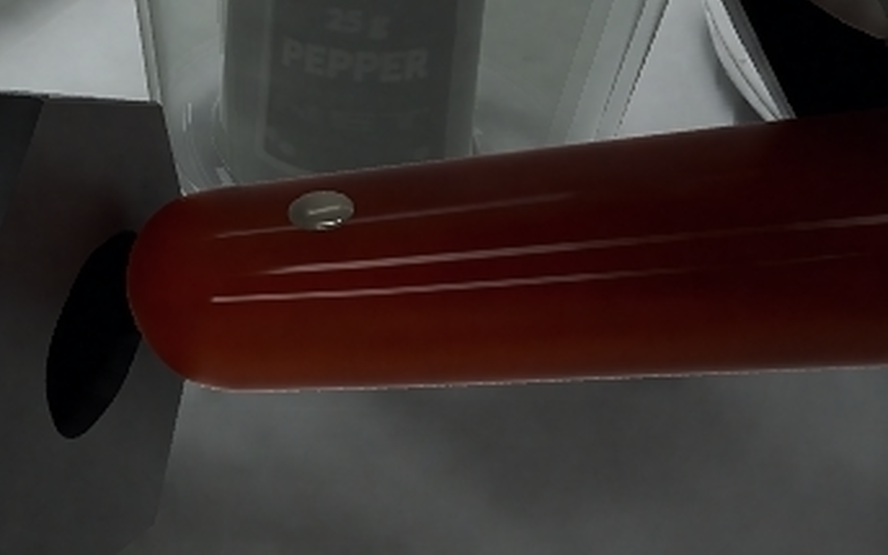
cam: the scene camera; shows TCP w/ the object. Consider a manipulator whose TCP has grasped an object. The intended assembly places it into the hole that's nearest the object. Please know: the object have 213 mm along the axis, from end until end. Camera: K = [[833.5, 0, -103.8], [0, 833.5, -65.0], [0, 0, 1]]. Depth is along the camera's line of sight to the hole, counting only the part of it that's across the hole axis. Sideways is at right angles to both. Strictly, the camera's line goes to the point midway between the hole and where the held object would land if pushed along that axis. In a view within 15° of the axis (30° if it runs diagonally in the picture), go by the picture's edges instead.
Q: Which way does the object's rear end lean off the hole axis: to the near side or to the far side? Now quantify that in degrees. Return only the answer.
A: 6° to the far side
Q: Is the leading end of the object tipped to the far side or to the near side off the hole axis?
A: Near side
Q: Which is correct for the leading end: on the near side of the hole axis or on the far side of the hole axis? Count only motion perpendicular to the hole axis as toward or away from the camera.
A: Far side
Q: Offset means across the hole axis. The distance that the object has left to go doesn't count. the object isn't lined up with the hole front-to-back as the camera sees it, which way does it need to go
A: forward, toward the camera
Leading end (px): [131, 289]
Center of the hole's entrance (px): [103, 327]
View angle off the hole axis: 63°
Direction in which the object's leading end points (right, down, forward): [-0.84, 0.27, 0.46]
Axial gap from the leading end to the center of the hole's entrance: 1.2 mm
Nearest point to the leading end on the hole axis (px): [116, 330]
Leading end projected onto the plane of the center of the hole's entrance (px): [118, 286]
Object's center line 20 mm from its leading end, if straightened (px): [400, 354]
